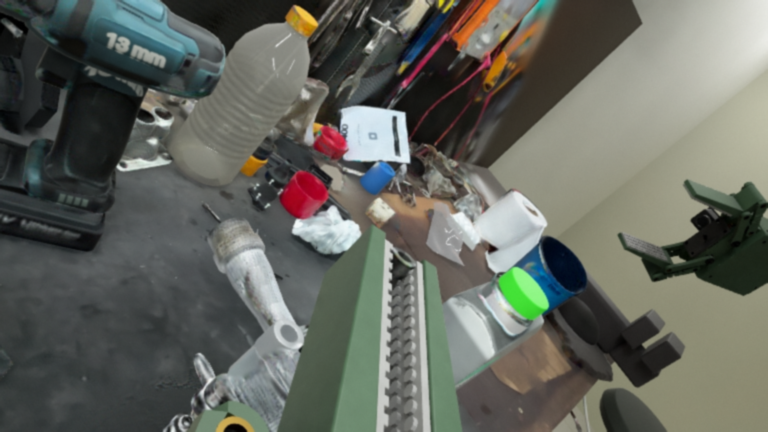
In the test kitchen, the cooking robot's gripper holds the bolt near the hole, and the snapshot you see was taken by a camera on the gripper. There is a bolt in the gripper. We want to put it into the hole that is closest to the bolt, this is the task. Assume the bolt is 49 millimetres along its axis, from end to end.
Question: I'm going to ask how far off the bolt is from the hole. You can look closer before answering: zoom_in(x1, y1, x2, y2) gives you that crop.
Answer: zoom_in(240, 310, 350, 420)
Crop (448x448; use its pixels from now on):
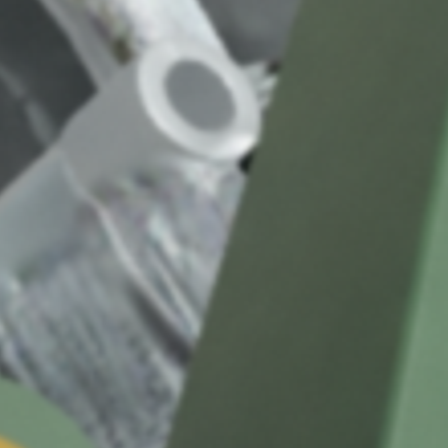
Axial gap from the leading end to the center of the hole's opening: 1.5 mm
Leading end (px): (264, 179)
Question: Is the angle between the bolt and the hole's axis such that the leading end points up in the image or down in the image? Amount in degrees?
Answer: Down, 1.2°
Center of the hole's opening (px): (201, 94)
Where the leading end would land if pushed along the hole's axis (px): (252, 189)
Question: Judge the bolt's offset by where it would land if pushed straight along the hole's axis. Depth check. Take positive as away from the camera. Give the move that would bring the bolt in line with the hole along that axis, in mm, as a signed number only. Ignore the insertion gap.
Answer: +2.9
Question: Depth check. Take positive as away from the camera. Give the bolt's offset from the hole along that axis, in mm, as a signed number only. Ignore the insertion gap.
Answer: -2.9
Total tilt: 1.2°
